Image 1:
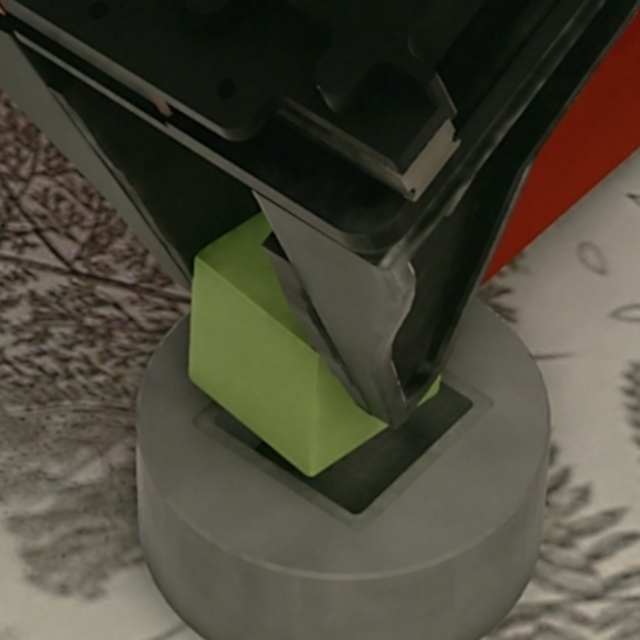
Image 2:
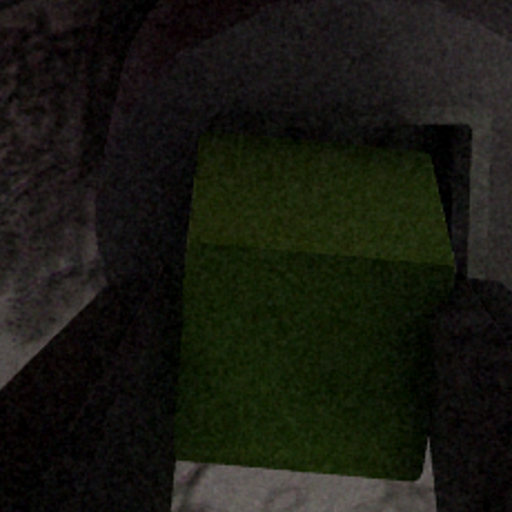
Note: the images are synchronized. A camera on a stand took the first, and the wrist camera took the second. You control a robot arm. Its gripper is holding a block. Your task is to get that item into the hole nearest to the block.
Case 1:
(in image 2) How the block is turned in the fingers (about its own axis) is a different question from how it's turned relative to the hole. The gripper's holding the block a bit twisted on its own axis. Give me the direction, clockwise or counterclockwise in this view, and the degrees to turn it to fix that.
Counterclockwise, 6.2°

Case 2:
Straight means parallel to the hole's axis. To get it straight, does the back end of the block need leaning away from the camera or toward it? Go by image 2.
Away from the camera

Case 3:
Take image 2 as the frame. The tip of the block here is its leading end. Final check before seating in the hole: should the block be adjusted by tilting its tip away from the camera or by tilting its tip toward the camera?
It should be adjusted by tilting its tip 3.7° toward the camera.

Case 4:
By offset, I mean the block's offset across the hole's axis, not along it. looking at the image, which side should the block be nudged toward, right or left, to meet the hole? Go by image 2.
right

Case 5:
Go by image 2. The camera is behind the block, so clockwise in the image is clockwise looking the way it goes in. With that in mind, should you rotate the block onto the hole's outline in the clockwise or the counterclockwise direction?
Rotate it in the counterclockwise direction.

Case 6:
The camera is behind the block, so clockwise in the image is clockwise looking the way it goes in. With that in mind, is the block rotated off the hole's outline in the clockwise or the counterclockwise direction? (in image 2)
It's rotated off in the clockwise direction.

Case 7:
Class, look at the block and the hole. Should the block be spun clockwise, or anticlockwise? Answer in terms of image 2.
anticlockwise
